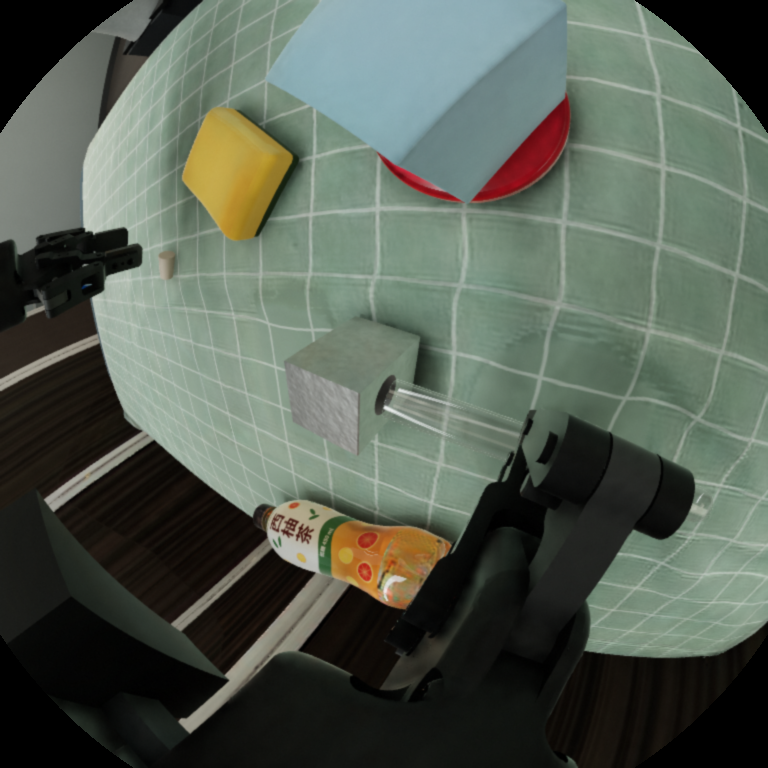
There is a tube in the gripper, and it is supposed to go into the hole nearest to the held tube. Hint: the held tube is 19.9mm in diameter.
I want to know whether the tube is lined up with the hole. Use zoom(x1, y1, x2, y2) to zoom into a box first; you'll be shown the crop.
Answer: zoom(370, 300, 550, 480)
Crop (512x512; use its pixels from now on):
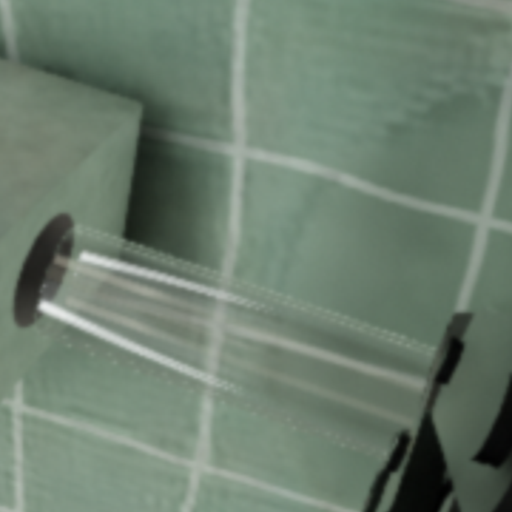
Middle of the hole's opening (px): (44, 271)
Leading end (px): (58, 279)
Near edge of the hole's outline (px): (24, 262)
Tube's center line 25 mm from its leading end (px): (196, 328)
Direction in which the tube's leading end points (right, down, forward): [-0.91, -0.32, 0.27]
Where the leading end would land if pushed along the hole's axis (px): (48, 275)

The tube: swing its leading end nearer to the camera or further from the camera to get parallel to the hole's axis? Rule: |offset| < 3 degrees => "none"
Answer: Further

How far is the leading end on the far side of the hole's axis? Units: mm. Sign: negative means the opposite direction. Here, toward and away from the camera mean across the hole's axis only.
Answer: +3

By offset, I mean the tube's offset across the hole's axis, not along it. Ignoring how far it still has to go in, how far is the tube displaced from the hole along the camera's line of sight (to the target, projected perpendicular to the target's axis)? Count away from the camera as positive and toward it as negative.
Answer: +3 mm

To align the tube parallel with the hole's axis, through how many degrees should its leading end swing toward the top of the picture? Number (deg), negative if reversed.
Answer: +2

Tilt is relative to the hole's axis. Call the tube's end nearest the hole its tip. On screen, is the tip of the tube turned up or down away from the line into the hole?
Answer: down
